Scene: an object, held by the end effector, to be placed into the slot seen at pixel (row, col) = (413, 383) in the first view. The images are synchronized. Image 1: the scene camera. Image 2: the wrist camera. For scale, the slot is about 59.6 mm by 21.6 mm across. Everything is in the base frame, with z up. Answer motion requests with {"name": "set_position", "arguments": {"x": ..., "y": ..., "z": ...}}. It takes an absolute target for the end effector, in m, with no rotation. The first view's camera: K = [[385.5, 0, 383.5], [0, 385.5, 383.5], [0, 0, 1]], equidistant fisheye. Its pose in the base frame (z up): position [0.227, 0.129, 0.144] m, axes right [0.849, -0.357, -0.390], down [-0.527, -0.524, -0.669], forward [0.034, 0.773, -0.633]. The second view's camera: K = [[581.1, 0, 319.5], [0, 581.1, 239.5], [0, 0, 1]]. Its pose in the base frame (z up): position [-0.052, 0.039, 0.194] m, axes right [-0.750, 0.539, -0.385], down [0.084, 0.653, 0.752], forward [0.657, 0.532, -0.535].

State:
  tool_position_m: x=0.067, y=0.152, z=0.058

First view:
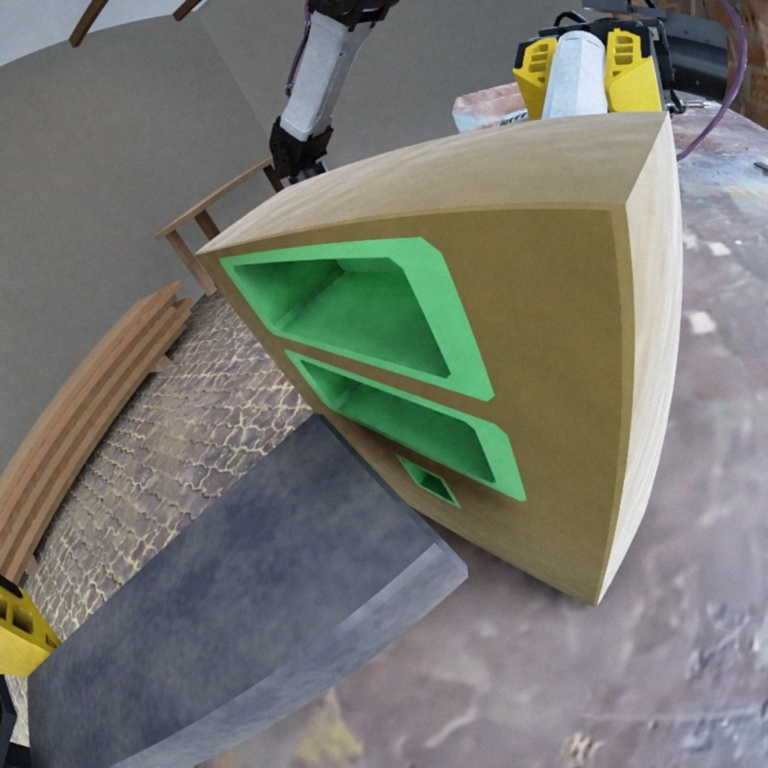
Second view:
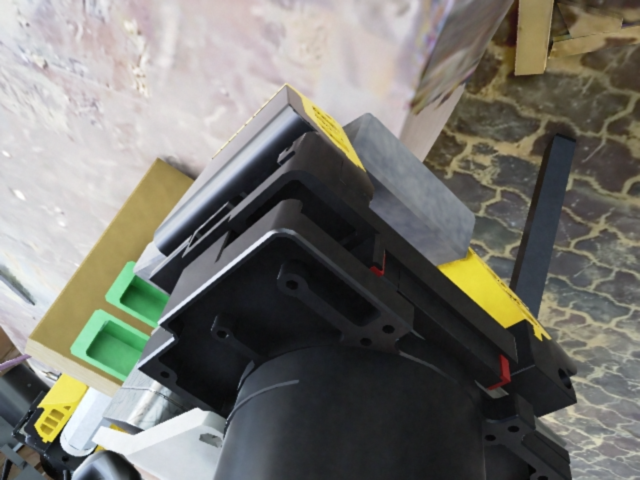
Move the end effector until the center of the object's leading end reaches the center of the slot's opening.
{"name": "set_position", "arguments": {"x": 0.075, "y": 0.161, "z": 0.069}}
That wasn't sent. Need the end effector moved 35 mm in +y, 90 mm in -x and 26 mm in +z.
{"name": "set_position", "arguments": {"x": -0.023, "y": 0.187, "z": 0.084}}
